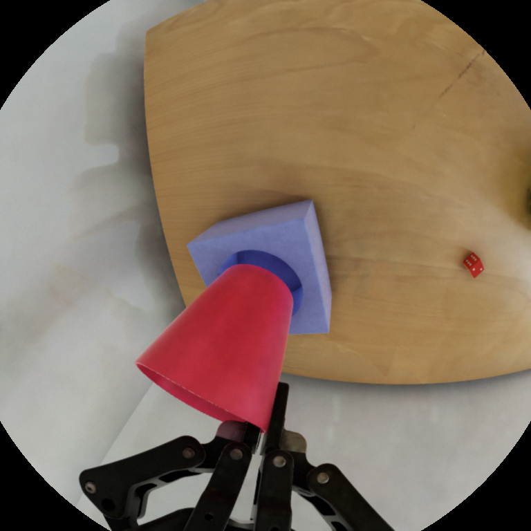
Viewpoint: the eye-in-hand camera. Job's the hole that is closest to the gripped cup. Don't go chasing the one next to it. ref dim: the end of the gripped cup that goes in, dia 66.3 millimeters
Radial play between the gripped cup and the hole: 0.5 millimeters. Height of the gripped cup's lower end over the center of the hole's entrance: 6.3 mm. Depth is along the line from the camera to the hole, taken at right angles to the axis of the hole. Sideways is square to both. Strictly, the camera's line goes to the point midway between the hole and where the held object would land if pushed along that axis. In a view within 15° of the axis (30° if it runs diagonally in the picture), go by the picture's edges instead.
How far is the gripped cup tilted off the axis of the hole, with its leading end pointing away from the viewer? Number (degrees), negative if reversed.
-8

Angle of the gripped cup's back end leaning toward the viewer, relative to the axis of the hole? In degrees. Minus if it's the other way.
-8
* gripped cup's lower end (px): (255, 295)
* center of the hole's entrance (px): (258, 290)
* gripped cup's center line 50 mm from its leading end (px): (224, 353)
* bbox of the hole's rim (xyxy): [217, 250, 303, 323]
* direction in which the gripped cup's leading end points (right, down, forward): [0.33, -0.60, 0.73]
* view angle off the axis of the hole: 42 degrees
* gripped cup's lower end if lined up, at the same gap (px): (255, 295)
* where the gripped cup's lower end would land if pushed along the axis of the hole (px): (258, 290)
